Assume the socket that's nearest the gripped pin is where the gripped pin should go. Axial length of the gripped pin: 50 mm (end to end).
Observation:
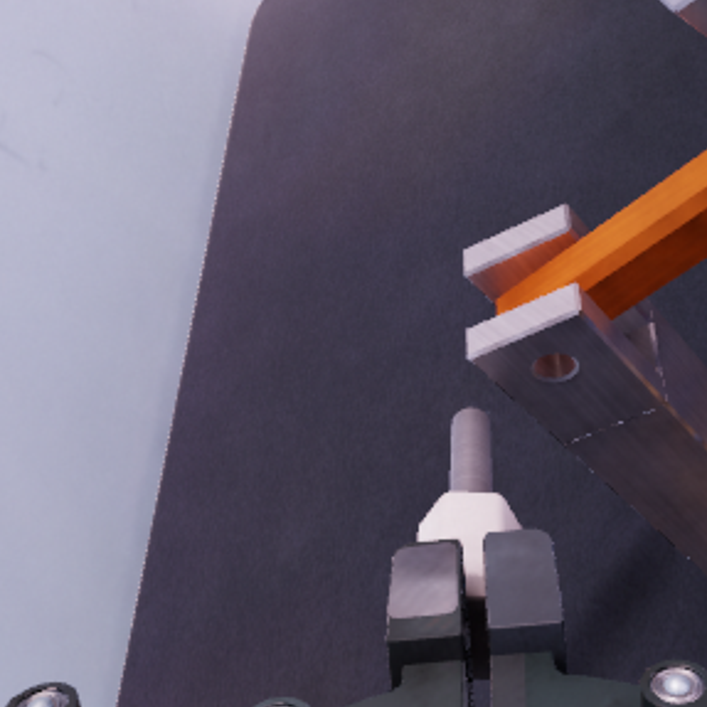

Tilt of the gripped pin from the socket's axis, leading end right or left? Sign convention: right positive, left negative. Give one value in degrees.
0
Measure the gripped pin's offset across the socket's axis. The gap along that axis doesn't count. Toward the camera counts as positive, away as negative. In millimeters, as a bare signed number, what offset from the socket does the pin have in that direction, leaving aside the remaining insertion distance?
-9
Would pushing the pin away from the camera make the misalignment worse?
Yes
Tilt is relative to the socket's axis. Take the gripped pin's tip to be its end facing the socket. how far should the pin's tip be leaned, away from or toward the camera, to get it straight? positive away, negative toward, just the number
-26°
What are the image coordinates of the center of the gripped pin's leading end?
(471, 421)
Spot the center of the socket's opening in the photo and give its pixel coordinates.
(554, 367)
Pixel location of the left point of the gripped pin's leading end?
(452, 422)
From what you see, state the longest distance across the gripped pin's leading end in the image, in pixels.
38 px
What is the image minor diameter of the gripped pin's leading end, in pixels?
33 px
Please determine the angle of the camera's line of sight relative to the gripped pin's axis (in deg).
31°
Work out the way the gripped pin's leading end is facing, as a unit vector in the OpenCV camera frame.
[-0.04, -0.34, 0.94]
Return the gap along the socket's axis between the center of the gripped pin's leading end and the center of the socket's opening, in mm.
3 mm
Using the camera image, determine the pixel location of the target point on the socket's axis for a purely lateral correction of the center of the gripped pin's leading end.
(556, 383)
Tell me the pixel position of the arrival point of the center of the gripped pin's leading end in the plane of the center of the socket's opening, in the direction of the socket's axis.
(470, 405)
